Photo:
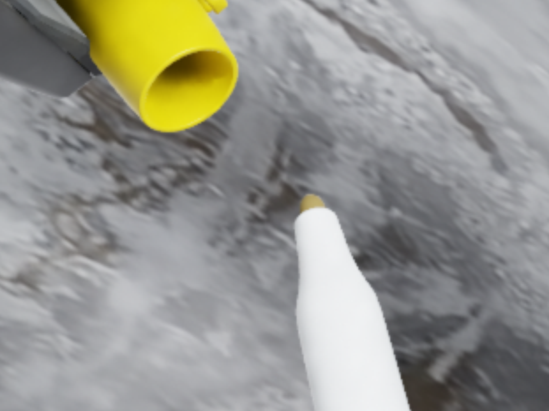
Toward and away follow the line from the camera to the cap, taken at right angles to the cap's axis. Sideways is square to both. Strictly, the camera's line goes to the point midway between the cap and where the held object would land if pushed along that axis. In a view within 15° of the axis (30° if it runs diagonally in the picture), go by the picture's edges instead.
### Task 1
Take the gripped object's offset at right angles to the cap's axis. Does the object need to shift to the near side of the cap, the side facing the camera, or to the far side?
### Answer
near
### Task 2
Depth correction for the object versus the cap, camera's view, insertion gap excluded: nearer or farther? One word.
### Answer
nearer
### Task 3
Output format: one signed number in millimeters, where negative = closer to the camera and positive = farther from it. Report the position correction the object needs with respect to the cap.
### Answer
-2
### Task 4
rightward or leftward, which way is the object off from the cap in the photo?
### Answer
rightward
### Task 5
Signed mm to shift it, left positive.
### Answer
3 mm
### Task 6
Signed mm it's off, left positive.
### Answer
-3 mm
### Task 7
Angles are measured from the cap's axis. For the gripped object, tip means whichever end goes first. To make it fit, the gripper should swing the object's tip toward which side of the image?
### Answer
Left
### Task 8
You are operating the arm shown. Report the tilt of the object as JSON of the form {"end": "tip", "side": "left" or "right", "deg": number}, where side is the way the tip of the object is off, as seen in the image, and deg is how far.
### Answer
{"end": "tip", "side": "right", "deg": 19}
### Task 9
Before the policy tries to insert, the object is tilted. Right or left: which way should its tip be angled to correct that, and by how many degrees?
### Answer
Left, 19 degrees
